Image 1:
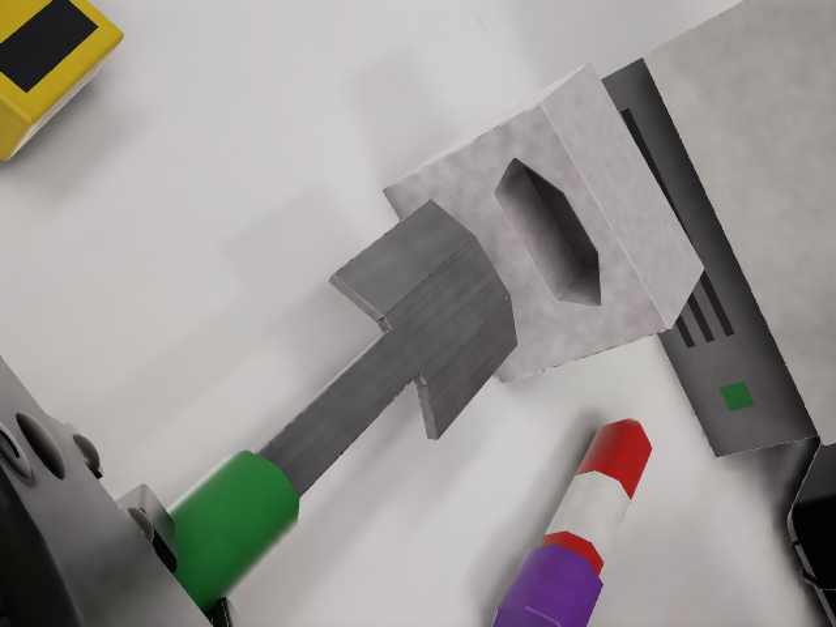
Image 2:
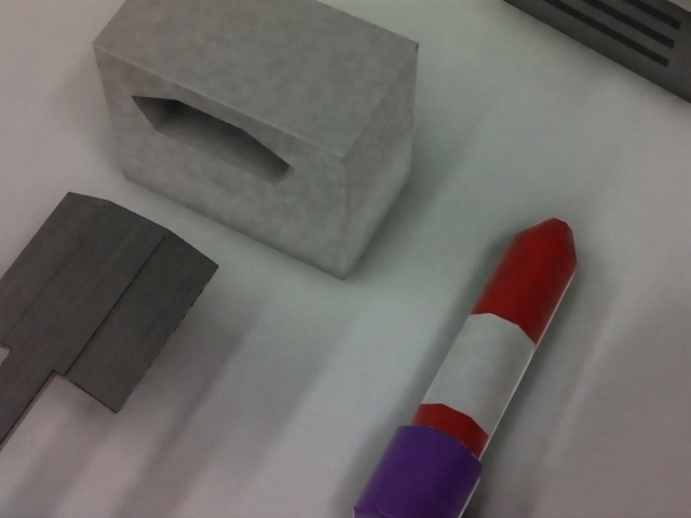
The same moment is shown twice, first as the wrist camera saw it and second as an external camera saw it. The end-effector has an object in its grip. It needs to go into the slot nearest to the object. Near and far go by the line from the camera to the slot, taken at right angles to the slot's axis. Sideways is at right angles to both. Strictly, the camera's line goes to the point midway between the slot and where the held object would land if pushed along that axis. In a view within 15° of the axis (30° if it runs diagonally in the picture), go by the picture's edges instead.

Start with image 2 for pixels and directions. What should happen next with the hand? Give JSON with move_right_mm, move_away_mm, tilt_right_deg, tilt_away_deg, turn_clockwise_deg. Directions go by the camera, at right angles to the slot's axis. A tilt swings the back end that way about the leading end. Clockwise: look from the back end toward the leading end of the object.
{"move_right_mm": 0.2, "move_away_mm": -10.7, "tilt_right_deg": 1, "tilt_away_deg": -1, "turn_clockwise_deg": 0}
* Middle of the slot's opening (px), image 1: (552, 235)
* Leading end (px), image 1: (470, 274)
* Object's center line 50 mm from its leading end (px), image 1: (345, 394)
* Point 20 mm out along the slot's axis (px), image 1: (518, 273)
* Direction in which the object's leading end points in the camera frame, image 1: [0.49, -0.46, 0.74]
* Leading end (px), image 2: (143, 231)
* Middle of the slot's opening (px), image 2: (212, 137)
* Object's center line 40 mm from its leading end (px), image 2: (33, 382)
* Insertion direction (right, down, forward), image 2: [0.47, -0.76, 0.45]
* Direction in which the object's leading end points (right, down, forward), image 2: [0.49, -0.76, 0.43]
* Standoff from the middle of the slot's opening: 22.1 mm
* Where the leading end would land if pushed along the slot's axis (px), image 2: (198, 154)
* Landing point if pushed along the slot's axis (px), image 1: (510, 233)

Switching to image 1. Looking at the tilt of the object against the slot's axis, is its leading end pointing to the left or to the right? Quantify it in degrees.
Right, 1°
